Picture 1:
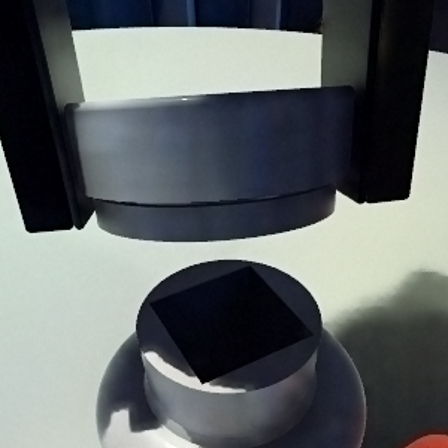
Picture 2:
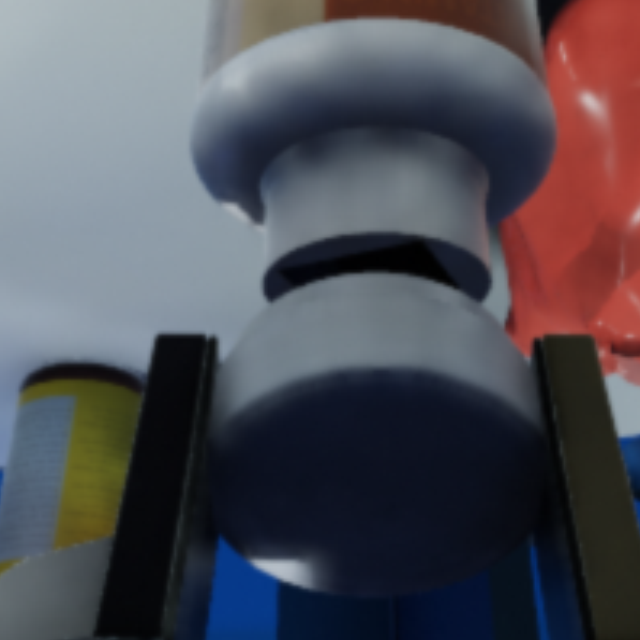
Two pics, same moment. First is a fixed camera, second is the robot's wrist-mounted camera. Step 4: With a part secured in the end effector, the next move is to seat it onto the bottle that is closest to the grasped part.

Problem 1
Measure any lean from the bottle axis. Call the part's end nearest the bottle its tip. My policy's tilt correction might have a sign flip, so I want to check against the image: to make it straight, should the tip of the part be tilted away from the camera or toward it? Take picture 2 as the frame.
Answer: The tip should be tilted toward the camera.

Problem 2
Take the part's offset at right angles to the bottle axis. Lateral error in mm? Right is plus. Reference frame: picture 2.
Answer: -1 mm

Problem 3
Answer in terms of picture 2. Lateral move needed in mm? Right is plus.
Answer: 1 mm

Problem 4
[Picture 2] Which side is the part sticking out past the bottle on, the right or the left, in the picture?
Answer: left

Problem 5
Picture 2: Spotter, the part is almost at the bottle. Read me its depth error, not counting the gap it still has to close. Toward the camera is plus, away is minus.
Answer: +8 mm
